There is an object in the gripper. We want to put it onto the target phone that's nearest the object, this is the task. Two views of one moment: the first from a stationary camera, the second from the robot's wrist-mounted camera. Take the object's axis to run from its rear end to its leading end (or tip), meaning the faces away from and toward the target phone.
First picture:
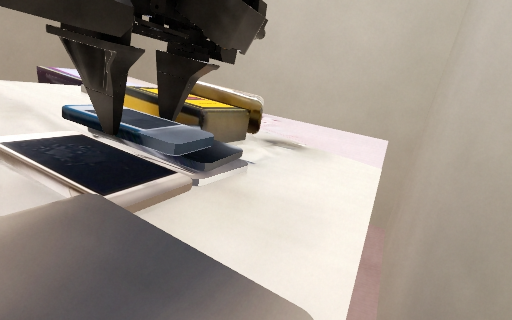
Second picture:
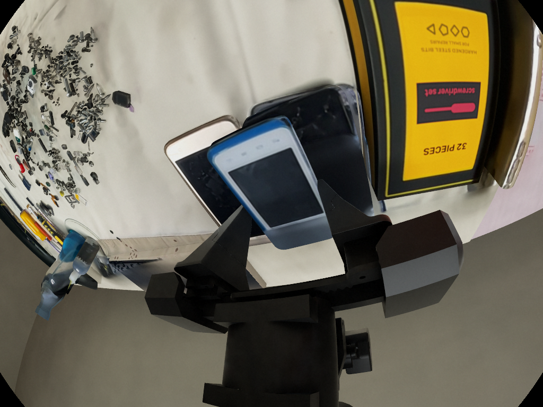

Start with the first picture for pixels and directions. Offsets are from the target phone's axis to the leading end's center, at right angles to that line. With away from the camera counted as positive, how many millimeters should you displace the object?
20.3 mm
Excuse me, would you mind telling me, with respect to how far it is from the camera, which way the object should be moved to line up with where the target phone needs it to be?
Farther from the camera
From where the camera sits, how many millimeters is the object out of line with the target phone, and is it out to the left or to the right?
26.0 mm, to the left
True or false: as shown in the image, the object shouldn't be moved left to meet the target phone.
True
